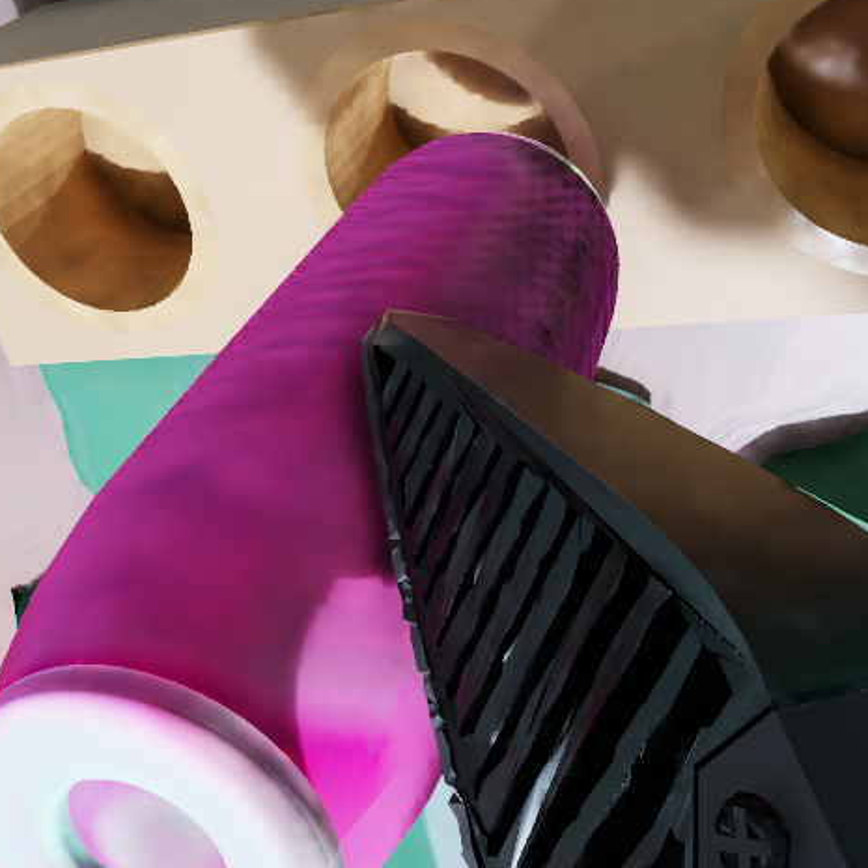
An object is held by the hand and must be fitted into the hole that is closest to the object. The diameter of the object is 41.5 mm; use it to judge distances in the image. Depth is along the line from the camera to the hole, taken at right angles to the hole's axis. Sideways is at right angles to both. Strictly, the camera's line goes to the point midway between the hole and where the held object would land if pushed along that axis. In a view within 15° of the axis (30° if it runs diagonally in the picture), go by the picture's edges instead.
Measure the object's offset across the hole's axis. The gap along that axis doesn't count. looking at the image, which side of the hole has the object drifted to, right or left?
right
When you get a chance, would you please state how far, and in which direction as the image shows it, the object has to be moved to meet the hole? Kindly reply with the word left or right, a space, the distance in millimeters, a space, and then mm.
left 13.3 mm
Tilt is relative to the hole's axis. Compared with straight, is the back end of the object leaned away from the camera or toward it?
Toward the camera
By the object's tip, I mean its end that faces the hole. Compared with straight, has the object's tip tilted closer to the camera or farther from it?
Farther from the camera.
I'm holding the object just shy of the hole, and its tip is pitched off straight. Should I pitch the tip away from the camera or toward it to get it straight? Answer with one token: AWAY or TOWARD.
TOWARD
